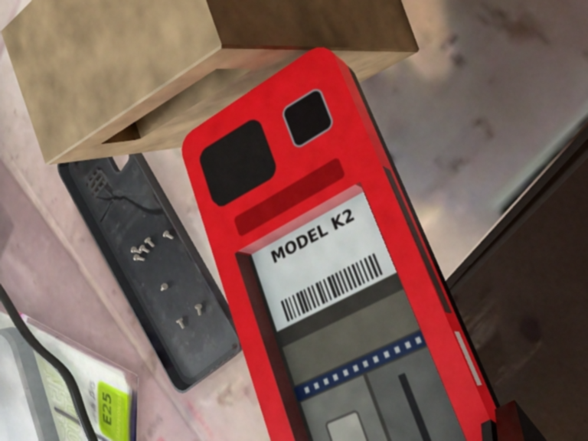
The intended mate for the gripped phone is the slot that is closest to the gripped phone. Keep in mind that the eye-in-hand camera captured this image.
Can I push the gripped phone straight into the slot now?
Not yet. Tilt the gripped phone's back end 18° away from the camera, pivoting on its leading end. Turn it 14° counterclockwise, as seen from its back end. Shift the gripped phone 21.9 mm left and 2.2 mm away from the camera. Then guide it straight in.
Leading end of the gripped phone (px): (262, 100)
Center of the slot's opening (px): (173, 108)
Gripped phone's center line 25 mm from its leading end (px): (293, 185)
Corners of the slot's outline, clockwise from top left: (100, 144), (216, 68), (254, 68), (138, 139)
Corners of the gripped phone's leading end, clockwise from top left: (181, 137), (321, 42), (345, 61), (210, 149)
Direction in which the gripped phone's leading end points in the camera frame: [-0.32, -0.88, 0.36]
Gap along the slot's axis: 5.9 mm
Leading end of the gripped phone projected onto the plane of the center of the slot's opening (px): (254, 78)
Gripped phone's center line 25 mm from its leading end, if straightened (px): (295, 193)
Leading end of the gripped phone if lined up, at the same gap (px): (180, 129)
